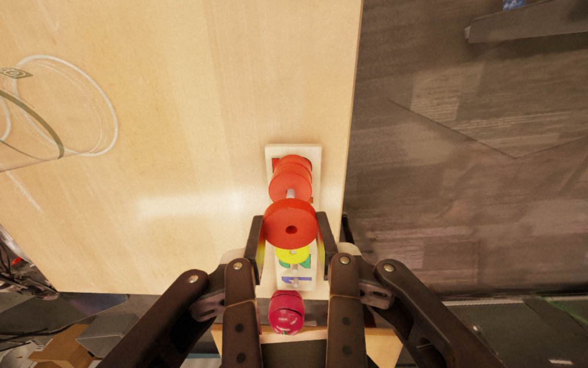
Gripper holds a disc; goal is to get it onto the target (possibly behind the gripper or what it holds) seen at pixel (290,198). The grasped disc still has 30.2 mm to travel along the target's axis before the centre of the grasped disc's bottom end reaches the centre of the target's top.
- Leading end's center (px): (290, 219)
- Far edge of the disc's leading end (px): (287, 238)
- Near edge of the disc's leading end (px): (292, 197)
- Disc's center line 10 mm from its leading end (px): (290, 230)
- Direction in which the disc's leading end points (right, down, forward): [-0.03, -0.53, 0.85]
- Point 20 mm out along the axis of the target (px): (288, 213)
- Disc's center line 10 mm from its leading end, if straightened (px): (289, 229)
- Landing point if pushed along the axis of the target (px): (292, 196)
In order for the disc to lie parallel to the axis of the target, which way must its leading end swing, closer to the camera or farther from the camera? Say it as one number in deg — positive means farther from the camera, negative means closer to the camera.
3
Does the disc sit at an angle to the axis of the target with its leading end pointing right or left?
Left
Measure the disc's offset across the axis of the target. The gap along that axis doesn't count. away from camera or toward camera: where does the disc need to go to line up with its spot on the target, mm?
away from camera, 2.7 mm
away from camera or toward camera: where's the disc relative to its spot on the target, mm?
toward camera, 2.7 mm
